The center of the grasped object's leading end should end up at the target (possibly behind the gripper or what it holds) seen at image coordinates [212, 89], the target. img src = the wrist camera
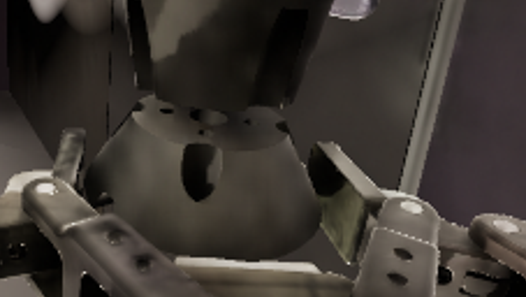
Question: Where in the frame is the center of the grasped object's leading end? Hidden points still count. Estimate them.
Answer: [208, 116]
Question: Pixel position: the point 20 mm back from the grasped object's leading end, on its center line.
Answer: [200, 174]
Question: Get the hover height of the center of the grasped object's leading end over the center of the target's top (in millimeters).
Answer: 7.7 mm
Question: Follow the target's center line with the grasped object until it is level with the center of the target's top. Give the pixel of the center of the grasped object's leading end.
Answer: [211, 92]
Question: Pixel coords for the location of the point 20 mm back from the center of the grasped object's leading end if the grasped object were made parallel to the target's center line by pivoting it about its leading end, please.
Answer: [201, 176]
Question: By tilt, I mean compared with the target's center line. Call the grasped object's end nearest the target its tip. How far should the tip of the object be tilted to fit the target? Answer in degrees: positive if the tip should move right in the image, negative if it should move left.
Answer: -2°
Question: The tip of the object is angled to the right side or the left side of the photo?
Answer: It is angled to the right side.
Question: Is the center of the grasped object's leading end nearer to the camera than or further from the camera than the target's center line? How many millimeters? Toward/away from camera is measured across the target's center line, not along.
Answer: Hard to tell from this view: somewhere between 6.0 mm nearer and 8.0 mm further. A closer look or another angle would help.
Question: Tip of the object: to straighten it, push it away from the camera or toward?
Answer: Away
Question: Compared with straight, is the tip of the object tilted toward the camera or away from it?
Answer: The tip is tilted 5° toward the camera.
